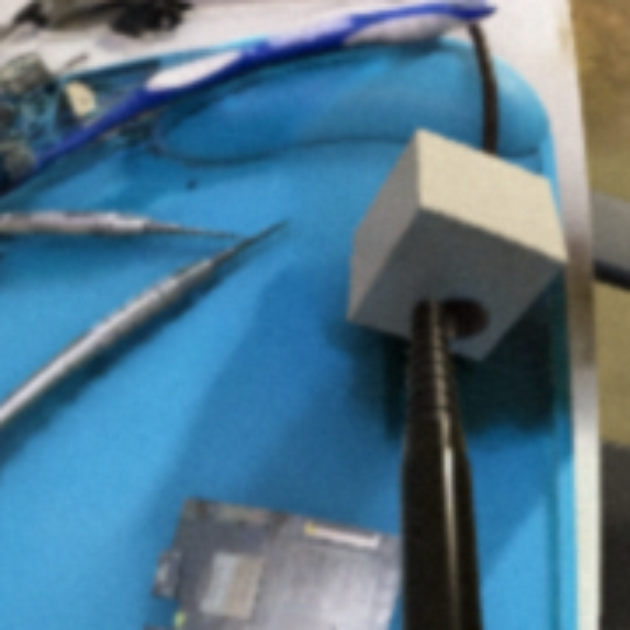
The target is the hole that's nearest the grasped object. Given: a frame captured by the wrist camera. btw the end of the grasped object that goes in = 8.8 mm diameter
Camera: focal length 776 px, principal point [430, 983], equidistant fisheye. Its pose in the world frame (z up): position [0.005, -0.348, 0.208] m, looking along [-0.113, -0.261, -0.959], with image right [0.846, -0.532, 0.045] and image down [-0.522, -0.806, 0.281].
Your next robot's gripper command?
Swing the grasped object's rear end 2° towards the camera, pivoting on its leading end. Move the grasped object 6.0 mm right and 6.5 mm away from the camera. Then slide it straight in.
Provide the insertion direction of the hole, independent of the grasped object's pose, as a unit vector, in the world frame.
[0.50, 0.81, -0.29]
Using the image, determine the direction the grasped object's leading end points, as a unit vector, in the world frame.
[0.50, 0.83, -0.25]
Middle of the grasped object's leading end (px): [427, 307]
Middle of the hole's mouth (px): [458, 318]
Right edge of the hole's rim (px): [487, 318]
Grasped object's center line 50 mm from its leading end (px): [436, 500]
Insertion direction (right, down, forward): [-0.02, -1.00, 0.01]
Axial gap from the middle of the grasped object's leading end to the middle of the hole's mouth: 3.5 mm
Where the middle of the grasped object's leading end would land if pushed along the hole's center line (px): [427, 297]
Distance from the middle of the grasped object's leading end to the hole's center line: 8.8 mm
